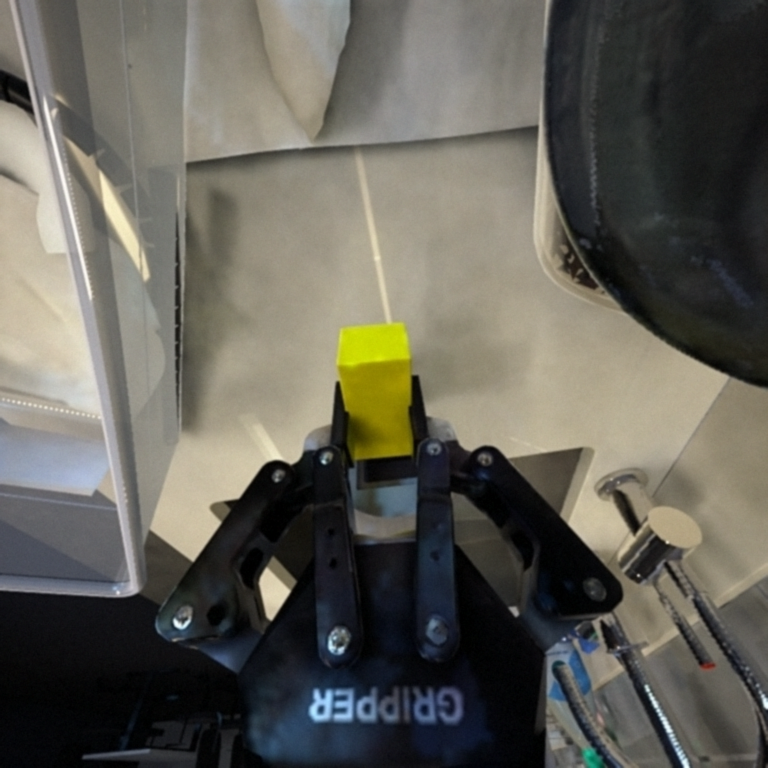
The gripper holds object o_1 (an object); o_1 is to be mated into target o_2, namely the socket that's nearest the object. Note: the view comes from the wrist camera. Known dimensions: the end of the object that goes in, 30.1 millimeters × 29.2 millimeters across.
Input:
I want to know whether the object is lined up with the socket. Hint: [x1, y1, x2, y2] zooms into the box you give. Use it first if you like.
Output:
[240, 320, 480, 560]
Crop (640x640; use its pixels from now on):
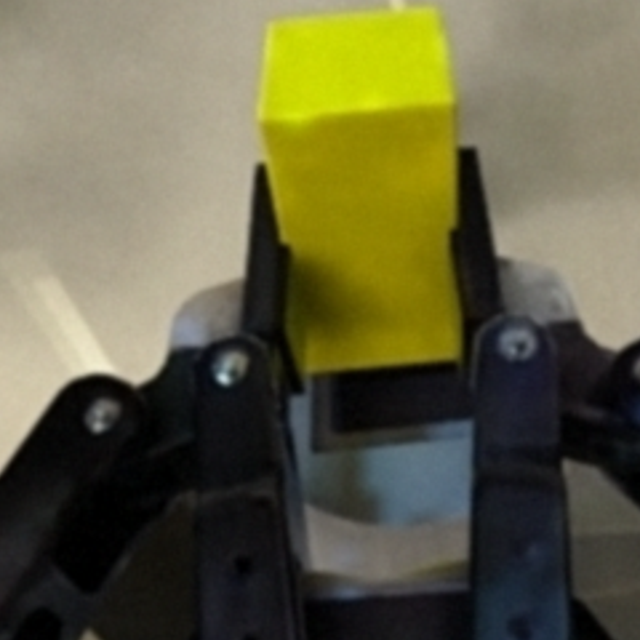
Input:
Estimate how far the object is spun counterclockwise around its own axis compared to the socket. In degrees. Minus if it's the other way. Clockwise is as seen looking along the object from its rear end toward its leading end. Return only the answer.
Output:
-1
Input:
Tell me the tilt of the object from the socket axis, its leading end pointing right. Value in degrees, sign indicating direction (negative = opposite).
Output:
0
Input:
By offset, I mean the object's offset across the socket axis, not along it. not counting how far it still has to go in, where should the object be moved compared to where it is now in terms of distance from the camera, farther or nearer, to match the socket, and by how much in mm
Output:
nearer, 5.9 mm
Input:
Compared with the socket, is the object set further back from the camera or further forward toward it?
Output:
Further back
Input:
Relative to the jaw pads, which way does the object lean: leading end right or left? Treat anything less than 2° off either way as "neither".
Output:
neither
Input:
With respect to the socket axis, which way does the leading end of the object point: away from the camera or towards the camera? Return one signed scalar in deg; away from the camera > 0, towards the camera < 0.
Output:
0
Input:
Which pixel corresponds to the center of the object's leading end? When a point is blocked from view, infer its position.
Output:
(379, 310)
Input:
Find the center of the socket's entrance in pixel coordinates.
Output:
(403, 363)
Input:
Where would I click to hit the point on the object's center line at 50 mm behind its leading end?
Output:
(358, 111)
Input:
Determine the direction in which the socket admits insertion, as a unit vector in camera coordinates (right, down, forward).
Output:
[0.07, 0.77, 0.64]
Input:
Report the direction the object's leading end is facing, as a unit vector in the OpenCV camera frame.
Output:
[0.07, 0.77, 0.64]
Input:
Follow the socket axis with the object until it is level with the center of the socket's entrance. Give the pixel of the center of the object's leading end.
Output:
(382, 343)
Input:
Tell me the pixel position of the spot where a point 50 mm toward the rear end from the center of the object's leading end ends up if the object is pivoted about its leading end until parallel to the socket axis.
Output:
(358, 111)
